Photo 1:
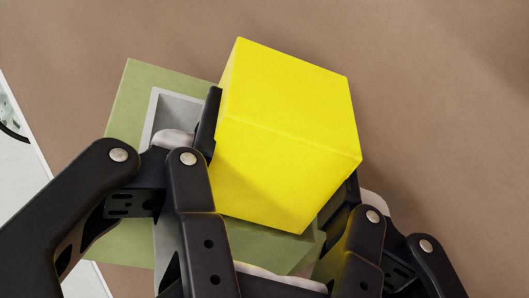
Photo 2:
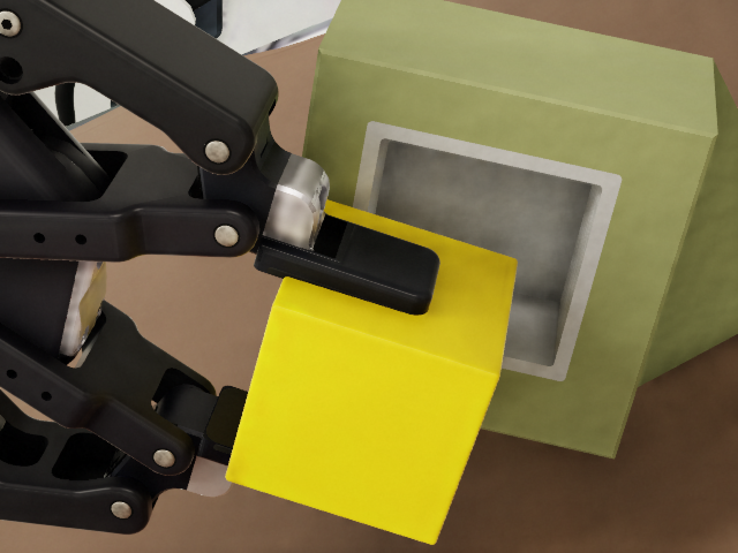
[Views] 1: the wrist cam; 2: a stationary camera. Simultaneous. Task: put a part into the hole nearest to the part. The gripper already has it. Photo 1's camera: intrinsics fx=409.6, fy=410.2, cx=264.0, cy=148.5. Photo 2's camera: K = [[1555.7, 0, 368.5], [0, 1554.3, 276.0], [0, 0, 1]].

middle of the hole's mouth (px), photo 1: (208, 143)
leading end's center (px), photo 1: (248, 175)
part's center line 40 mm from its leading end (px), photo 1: (286, 109)
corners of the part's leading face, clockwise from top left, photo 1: (203, 122), (297, 152), (300, 236), (185, 205)
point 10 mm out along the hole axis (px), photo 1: (215, 127)
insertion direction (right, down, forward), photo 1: [-0.39, 0.65, 0.65]
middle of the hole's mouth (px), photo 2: (470, 256)
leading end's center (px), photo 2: (390, 310)
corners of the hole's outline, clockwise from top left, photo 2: (381, 137), (603, 186), (553, 367), (347, 321)
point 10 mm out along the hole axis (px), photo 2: (465, 278)
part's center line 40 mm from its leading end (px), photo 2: (363, 407)
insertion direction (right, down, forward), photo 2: [0.16, -0.52, 0.84]
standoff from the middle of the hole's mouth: 1.8 mm
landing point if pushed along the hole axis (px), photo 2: (391, 306)
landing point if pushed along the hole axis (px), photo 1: (247, 178)
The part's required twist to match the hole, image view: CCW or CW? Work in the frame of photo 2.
CCW
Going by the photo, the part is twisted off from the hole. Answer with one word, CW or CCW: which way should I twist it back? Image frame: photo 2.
CCW
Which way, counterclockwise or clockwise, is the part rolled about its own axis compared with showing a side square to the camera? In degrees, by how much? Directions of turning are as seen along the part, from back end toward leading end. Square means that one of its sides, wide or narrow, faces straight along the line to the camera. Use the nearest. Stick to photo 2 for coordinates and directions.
clockwise, 1.9°
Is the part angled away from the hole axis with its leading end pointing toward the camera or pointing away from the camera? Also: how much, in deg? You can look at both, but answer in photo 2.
away, 0.9°
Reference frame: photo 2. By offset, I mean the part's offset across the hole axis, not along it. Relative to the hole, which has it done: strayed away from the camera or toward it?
away
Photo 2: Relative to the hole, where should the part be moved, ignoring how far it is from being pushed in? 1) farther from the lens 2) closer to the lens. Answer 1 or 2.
2
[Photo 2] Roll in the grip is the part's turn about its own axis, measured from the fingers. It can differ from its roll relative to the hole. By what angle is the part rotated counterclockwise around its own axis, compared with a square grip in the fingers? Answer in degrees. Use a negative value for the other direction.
+1.3
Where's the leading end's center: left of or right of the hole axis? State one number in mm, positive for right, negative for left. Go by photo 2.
-15.1
